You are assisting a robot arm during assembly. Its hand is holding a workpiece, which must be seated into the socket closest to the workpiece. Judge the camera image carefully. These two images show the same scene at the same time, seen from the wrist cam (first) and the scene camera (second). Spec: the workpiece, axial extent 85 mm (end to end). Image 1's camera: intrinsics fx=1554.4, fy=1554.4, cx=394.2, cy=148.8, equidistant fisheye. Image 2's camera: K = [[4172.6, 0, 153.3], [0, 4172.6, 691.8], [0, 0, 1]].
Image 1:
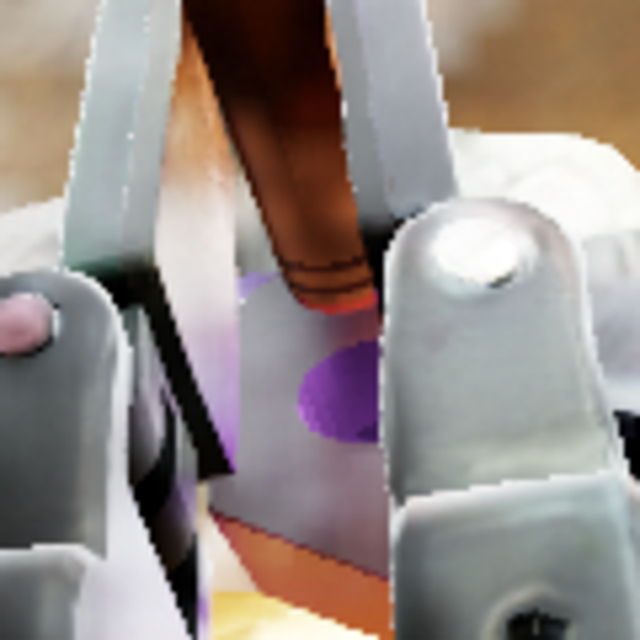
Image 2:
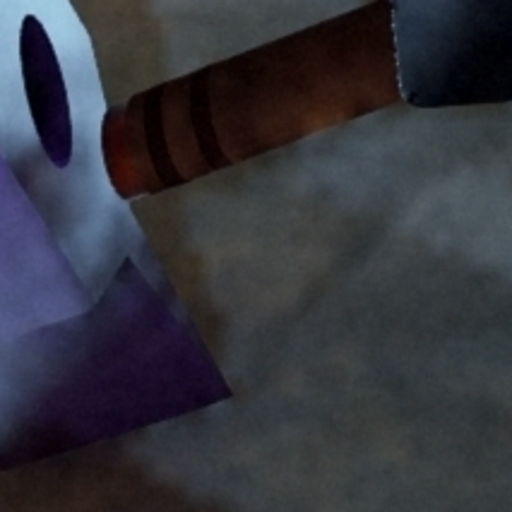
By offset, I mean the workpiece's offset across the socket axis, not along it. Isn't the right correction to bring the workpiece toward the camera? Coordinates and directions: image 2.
Yes

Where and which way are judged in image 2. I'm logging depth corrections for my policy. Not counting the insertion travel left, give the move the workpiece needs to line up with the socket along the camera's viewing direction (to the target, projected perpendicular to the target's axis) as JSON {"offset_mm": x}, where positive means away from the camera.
{"offset_mm": -9.4}

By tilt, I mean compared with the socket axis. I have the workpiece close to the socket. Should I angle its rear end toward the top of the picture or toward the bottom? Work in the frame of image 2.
Bottom

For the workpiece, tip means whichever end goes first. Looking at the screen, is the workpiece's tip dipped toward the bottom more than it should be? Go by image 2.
Yes

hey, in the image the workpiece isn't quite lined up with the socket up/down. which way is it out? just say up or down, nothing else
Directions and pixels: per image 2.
down

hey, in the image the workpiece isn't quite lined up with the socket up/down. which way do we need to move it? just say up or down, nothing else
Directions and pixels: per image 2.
up

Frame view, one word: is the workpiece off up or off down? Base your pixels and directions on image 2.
down

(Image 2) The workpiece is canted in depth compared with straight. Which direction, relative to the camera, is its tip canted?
Away from the camera
